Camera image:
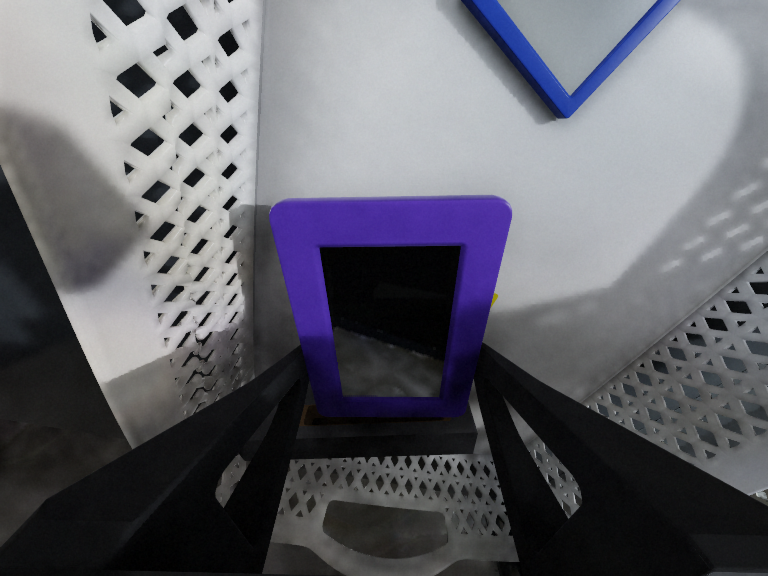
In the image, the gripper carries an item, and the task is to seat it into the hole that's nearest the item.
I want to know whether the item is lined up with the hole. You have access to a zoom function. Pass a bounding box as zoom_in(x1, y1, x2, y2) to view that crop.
zoom_in(230, 170, 610, 550)
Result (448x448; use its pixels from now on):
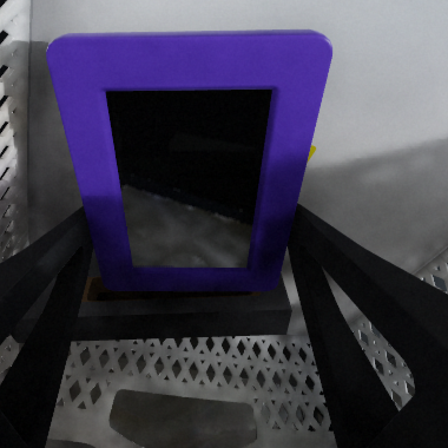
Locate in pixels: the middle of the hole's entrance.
(169, 285)
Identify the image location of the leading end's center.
(189, 285)
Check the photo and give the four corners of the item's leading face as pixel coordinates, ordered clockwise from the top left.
(111, 277), (268, 277), (272, 293), (107, 292)
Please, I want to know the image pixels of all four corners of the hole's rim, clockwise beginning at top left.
(92, 277), (249, 271), (254, 294), (85, 301)
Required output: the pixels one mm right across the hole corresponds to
2.1
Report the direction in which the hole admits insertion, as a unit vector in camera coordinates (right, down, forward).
[0.08, 0.83, 0.55]
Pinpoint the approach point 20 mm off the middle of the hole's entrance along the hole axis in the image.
(164, 260)
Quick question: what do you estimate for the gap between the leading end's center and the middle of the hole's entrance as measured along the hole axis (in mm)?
12 mm
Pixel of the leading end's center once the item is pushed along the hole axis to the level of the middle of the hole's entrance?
(191, 300)
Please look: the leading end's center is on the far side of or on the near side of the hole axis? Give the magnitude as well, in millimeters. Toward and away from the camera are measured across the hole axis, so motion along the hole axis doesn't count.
near side, 9 mm
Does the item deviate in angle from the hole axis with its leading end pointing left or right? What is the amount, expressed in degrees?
left, 4°
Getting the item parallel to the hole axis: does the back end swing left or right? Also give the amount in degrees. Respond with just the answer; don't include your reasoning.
left, 4°
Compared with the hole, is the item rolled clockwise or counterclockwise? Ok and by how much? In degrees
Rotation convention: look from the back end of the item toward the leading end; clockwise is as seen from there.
clockwise, 1°
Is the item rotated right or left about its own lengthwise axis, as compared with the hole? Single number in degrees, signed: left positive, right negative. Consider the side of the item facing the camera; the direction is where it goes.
1
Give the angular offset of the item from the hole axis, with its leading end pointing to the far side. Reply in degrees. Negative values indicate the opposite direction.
-2
